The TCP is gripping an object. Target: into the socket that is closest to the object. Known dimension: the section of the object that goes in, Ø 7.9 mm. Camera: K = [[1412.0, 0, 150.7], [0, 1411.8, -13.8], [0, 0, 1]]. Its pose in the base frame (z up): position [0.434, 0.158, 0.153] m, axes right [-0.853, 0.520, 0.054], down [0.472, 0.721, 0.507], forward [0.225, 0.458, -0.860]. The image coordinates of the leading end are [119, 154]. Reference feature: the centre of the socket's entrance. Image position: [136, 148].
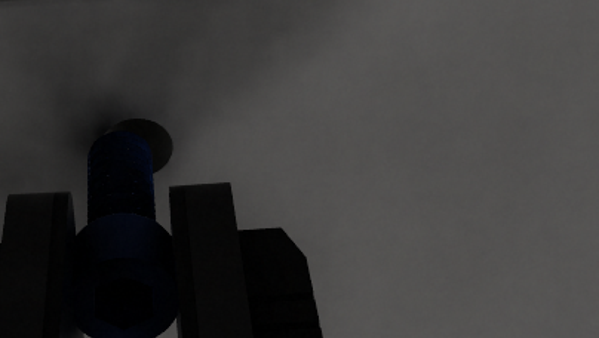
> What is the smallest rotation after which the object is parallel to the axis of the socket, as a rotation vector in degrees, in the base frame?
[-3, 1, 0]
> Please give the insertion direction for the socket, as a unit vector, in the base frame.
[0.00, 0.00, -1.00]
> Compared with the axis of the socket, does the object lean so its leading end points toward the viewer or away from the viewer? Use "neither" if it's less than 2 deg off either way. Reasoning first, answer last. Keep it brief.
Leading end at [119, 154]
20 mm back along its center line: [122, 256]
If it were straight, that would be at [125, 263]
The difference has a component of 6.7 px toward the viewer
At about 6.81 px/mm, that's 6.7 / 6.81 = 1.0 mm
Its rear end leans asin(1.0 / 20) = 3° that way, so its leading end points away from the viewer
Answer: away
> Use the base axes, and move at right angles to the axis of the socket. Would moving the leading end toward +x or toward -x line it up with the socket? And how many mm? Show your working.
Move to the right ≈ 2.1 mm, along [-0.88, 0.48, 0.00]
Move away from the viewer ≈ 0.4 mm, along [0.48, 0.88, 0.00]
x: 2.1 × -0.88 + 0.4 × 0.48 = -1.7 mm
Answer: -x, 1.7 mm
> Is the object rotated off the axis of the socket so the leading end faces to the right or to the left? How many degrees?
right, 1 deg
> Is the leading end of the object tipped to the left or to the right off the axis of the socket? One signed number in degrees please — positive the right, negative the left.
1
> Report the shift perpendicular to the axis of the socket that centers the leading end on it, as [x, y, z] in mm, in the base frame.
[-1.6, 1.4, 0.0]
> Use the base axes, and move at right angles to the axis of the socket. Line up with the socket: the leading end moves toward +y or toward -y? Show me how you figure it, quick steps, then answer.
Move to the right ≈ 2.1 mm, along [-0.88, 0.48, 0.00]
Move away from the viewer ≈ 0.4 mm, along [0.48, 0.88, 0.00]
y: 2.1 × 0.48 + 0.4 × 0.88 = 1.4 mm
Answer: +y
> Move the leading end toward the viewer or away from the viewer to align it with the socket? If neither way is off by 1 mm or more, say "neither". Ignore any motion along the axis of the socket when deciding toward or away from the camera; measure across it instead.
neither
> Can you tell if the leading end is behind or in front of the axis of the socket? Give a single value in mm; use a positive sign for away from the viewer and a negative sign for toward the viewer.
-0.4
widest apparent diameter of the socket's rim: 72 px
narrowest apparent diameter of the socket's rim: 57 px
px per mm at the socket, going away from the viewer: 6.4
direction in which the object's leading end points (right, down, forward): [-0.04, -0.47, 0.88]
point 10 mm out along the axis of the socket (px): [140, 199]
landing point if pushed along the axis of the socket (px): [119, 147]
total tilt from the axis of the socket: 3 deg
